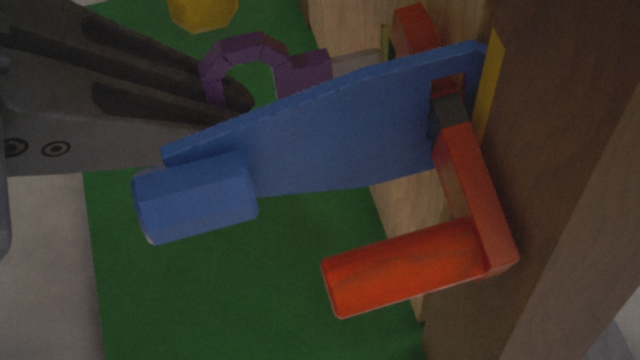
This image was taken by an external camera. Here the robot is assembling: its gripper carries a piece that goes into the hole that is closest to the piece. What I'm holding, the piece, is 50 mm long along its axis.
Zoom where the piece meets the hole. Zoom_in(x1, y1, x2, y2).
zoom_in(220, 0, 400, 180)
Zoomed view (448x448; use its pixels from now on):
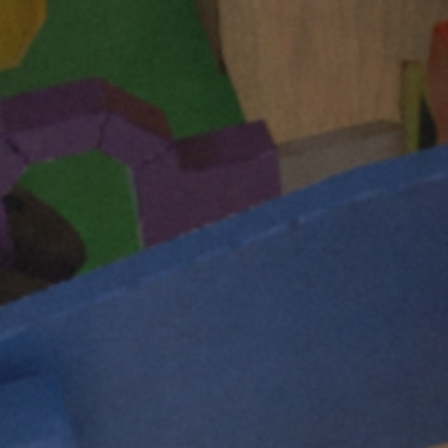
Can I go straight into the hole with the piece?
Not yet. Twist the piece 11 degrees clockwise, as seen from its rear end. Then slide it straight in.
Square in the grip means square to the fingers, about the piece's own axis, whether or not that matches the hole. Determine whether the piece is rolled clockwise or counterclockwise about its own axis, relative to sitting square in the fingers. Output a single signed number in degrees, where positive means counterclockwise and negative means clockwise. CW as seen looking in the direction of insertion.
13
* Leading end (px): (406, 151)
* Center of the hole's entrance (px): (426, 143)
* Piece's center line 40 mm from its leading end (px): (56, 234)
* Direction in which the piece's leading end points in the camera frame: [0.96, -0.24, 0.11]
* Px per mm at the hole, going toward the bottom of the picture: 9.0
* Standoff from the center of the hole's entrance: 2 mm
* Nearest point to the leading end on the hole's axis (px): (405, 149)
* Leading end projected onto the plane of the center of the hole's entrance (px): (427, 146)
